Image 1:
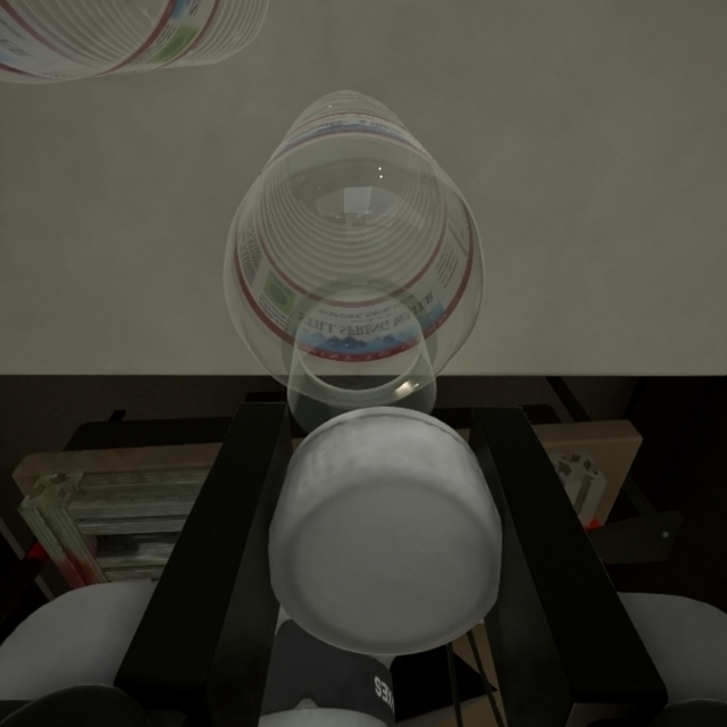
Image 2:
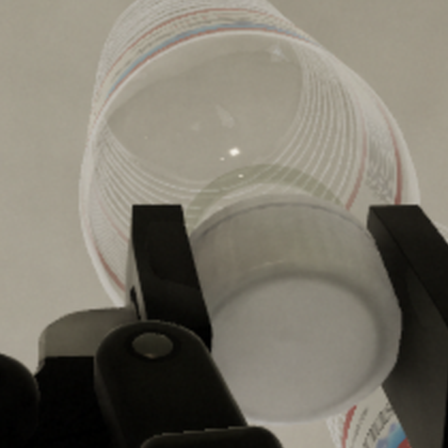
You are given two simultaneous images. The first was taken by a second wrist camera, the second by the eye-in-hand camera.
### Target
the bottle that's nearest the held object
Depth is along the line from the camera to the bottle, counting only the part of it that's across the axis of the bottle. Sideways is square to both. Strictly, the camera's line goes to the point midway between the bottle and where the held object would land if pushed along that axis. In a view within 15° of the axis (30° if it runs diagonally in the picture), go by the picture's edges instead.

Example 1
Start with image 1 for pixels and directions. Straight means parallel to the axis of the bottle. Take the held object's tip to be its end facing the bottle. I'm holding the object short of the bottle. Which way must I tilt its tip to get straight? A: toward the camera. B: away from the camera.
A
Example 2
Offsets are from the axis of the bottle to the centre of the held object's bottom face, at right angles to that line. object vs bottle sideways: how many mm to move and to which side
2 mm, left
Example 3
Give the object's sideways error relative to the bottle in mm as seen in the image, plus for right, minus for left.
+2 mm
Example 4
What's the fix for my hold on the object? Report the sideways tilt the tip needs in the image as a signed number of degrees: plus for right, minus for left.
-2°
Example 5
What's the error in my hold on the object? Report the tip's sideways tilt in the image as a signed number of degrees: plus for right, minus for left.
2°
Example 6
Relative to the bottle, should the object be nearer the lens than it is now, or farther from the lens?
Nearer
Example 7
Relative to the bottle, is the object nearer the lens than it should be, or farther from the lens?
Farther
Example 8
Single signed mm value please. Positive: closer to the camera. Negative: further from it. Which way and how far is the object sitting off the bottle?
-6
